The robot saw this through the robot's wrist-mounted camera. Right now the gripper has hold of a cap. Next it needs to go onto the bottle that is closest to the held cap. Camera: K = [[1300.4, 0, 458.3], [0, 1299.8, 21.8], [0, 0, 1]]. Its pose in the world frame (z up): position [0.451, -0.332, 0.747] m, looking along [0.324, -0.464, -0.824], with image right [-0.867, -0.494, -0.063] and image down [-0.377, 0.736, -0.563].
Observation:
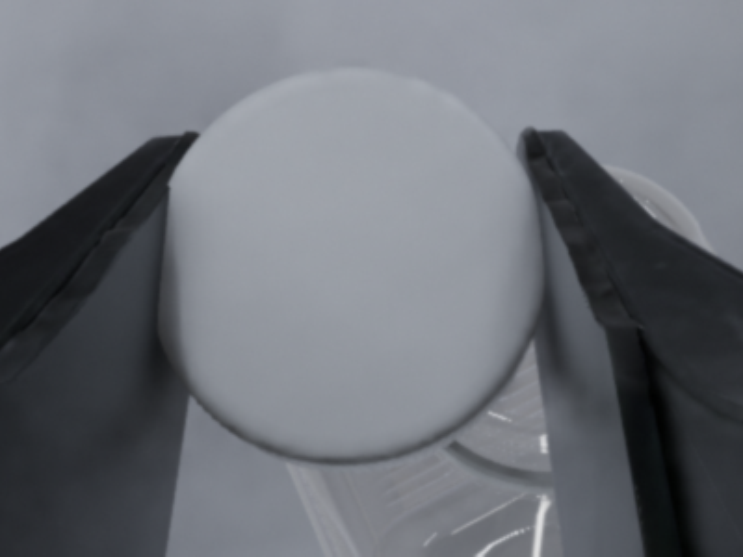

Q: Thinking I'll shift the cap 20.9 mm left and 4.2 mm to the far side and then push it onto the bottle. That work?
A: Not yet. That move goes the wrong way. Tilt the cap's top 2 degrees left and 14 degrees to the far side, pivoting on its bottom. Shift the cap 20.9 mm right and 4.2 mm to the far side. Then guide it straight on.
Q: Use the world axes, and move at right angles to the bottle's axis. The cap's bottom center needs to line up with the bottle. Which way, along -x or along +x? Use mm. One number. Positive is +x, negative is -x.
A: -13.8
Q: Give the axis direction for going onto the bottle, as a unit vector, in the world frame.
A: [0.00, 0.00, -1.00]
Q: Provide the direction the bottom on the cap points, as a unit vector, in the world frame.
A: [0.18, -0.16, -0.97]
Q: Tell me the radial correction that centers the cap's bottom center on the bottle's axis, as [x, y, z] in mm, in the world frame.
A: [-13.8, -16.3, 0.0]
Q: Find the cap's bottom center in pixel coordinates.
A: (354, 275)
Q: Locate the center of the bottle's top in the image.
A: (545, 285)
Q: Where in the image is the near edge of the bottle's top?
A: (574, 429)
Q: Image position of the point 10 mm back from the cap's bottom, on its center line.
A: (348, 257)
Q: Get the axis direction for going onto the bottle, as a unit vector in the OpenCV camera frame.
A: [0.06, 0.56, 0.82]
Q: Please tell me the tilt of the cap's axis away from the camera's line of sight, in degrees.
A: 11
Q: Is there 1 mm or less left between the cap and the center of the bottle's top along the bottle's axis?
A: no
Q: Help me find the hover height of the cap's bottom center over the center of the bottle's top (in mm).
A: 21.2
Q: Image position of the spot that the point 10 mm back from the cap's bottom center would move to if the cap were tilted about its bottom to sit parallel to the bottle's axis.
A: (341, 235)
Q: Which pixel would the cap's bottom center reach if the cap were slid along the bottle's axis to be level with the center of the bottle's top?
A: (378, 347)
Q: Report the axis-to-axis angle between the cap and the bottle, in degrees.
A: 14
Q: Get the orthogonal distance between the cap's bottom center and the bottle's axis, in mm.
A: 21.4
